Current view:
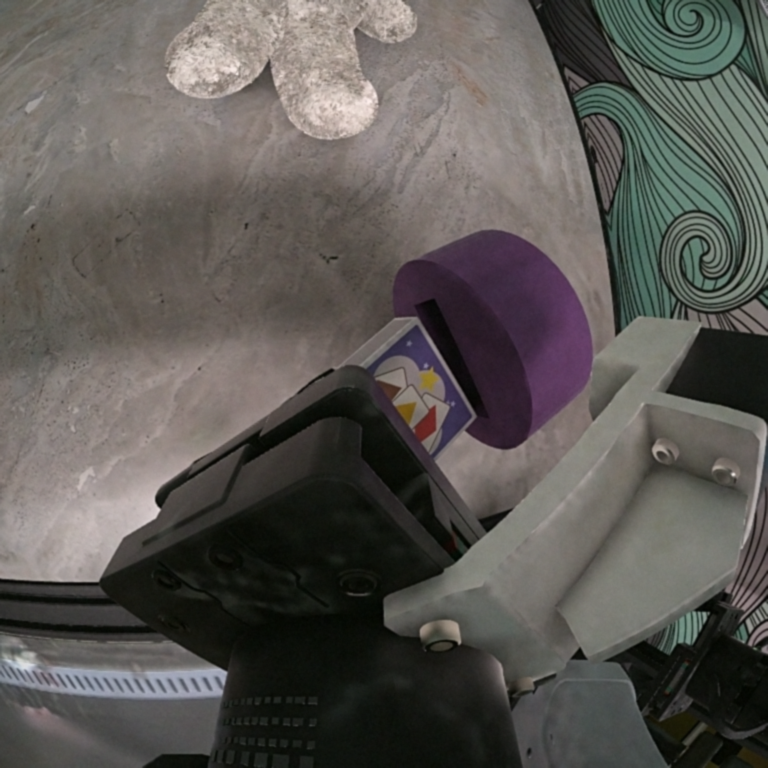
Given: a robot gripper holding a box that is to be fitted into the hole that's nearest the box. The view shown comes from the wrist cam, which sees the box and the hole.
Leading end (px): [438, 367]
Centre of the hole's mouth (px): [452, 360]
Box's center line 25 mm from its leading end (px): [399, 405]
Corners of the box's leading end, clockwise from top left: [395, 316], [418, 315], [478, 416], [454, 409]
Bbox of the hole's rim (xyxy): [413, 298, 490, 418]
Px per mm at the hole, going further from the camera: 1.0
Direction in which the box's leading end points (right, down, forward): [0.71, -0.65, 0.29]
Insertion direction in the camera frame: [0.83, -0.49, 0.26]
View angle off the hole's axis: 64°
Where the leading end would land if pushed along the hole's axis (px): [451, 359]
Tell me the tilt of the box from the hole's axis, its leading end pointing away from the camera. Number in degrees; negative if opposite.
2
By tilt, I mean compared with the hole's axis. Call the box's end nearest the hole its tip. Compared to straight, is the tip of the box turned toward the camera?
No
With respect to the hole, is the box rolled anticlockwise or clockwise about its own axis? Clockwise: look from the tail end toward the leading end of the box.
Clockwise
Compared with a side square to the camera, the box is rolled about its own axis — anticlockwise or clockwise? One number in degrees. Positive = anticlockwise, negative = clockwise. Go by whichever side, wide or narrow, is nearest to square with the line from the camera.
-28
